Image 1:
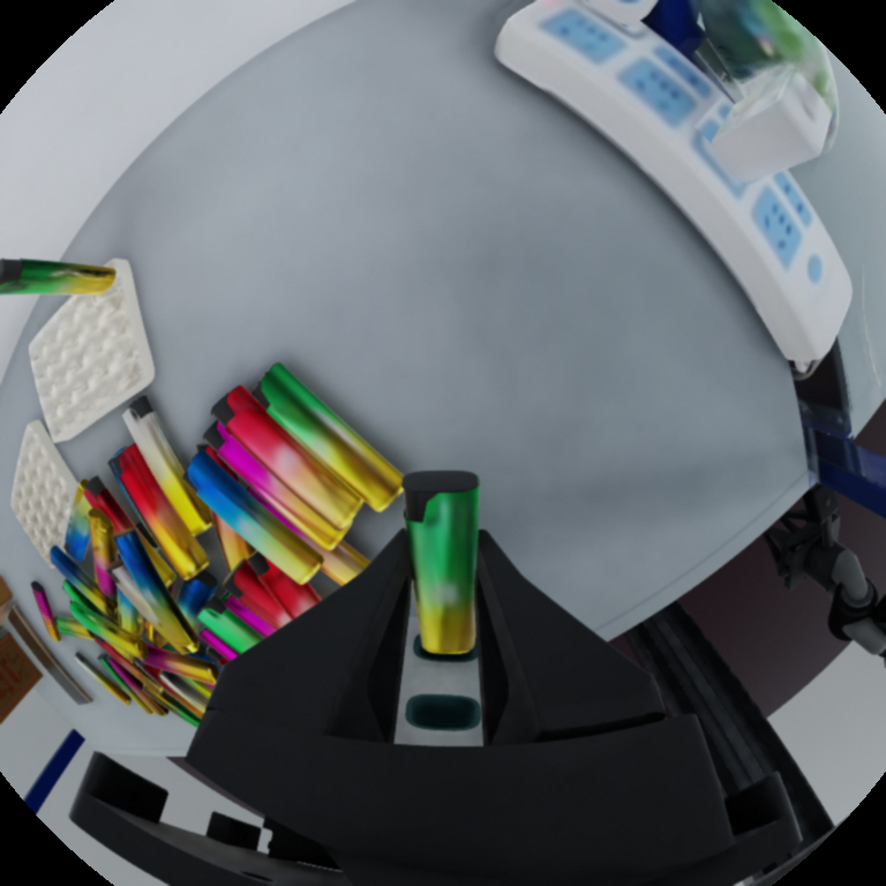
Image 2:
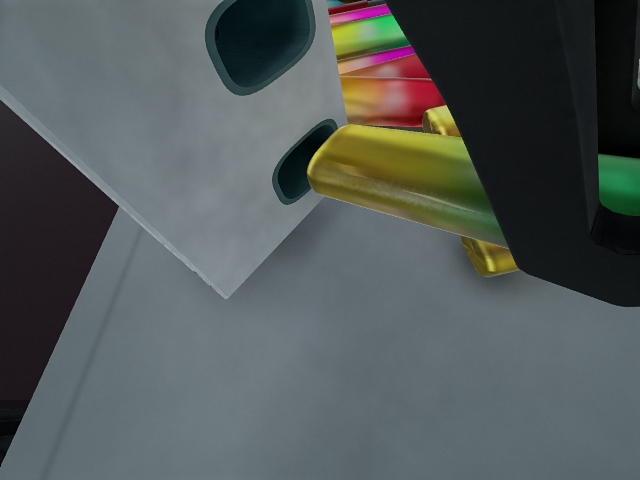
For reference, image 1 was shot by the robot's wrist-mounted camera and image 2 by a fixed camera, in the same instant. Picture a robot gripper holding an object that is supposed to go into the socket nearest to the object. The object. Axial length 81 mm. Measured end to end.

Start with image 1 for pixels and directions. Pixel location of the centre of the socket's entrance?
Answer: (446, 646)
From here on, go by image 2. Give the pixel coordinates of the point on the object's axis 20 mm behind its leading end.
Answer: (402, 172)
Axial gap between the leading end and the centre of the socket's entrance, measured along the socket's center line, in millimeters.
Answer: 8 mm
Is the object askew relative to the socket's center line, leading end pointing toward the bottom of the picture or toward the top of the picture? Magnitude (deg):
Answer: 5 degrees down
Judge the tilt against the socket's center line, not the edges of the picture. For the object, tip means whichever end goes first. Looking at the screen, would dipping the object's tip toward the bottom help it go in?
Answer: No
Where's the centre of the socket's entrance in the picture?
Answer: (309, 162)
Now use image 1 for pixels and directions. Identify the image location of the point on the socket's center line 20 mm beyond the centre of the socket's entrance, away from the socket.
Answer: (449, 620)
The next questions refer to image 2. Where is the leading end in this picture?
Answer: (328, 157)
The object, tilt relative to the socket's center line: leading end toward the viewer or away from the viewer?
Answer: Toward
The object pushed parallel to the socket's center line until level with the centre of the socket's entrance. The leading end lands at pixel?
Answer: (304, 150)
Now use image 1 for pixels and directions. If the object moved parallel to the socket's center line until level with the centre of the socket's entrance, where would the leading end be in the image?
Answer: (447, 654)
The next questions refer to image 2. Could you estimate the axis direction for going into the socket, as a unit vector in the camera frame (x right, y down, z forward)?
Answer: [-0.75, -0.39, 0.53]
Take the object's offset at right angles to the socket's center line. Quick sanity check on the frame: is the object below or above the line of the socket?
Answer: Above
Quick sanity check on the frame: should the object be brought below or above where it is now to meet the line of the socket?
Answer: Below
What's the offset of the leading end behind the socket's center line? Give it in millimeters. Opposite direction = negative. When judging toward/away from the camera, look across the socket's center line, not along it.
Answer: -3
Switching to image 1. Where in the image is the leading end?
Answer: (448, 644)
